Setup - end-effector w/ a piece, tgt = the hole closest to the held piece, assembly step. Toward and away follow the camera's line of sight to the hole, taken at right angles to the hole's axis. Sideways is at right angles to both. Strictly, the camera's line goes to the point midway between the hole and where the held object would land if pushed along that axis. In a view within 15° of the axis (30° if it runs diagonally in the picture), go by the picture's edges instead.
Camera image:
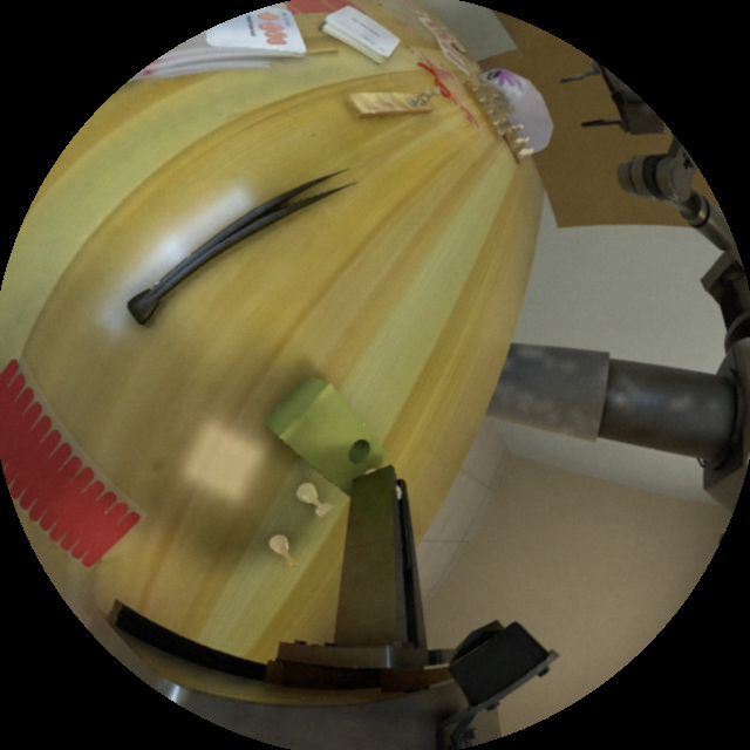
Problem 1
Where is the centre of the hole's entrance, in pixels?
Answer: (359, 451)

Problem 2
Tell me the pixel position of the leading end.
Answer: (371, 478)

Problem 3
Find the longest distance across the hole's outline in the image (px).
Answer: 26 px

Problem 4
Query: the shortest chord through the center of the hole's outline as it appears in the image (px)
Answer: 19 px

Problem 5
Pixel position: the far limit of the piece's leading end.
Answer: (378, 482)

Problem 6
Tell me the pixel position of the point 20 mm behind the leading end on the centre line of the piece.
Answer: (393, 492)

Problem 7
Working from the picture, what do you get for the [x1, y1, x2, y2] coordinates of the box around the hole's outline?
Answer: [348, 439, 370, 463]

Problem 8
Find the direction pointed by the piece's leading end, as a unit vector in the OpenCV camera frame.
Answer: [-0.56, -0.04, 0.83]

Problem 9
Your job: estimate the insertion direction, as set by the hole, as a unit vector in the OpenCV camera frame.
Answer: [-0.64, -0.13, 0.76]

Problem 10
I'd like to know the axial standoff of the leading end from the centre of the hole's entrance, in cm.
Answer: 0.3 cm

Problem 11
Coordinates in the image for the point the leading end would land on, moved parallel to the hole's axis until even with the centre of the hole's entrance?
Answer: (367, 476)

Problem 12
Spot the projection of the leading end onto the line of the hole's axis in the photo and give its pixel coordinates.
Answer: (363, 453)

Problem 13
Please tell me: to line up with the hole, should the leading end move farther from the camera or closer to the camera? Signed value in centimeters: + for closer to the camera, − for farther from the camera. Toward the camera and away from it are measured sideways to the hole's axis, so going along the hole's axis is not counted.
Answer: 1.6

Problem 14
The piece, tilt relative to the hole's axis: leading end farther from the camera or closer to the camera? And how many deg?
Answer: farther, 7.7°

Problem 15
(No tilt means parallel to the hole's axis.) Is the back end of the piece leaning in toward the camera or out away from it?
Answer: toward

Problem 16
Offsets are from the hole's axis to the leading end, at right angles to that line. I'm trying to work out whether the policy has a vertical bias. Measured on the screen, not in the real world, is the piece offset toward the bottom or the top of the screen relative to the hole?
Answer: Bottom

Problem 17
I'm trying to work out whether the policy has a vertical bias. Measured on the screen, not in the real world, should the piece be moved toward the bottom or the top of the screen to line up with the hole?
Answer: Top
